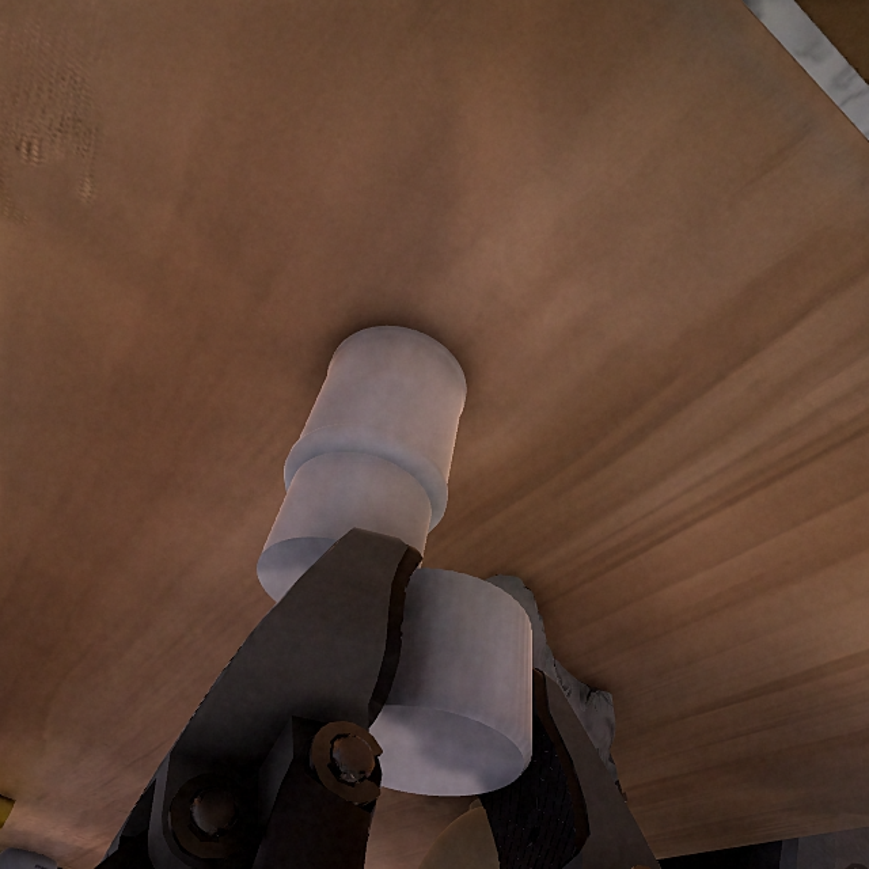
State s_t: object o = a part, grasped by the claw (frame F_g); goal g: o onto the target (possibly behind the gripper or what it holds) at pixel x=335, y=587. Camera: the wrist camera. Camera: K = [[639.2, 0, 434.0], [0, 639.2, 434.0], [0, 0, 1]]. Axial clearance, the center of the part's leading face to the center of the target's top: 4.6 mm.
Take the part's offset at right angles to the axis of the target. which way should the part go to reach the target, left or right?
left
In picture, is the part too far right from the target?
Yes
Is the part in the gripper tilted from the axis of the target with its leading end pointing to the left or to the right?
Left
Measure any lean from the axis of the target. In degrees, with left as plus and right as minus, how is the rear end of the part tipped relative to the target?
-2°
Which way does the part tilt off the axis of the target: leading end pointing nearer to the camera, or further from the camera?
Further
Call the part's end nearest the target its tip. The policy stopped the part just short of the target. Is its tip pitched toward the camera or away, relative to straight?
Its tip is pitched away from the camera.
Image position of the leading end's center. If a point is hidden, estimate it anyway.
(435, 626)
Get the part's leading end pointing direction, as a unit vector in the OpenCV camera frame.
[0.11, -0.66, 0.75]
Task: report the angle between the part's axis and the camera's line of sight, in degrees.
58
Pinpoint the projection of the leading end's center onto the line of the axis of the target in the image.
(328, 607)
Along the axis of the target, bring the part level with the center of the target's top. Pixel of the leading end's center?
(439, 605)
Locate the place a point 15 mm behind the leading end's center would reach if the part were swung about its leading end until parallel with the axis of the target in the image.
(423, 702)
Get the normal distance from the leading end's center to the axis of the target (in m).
0.0211
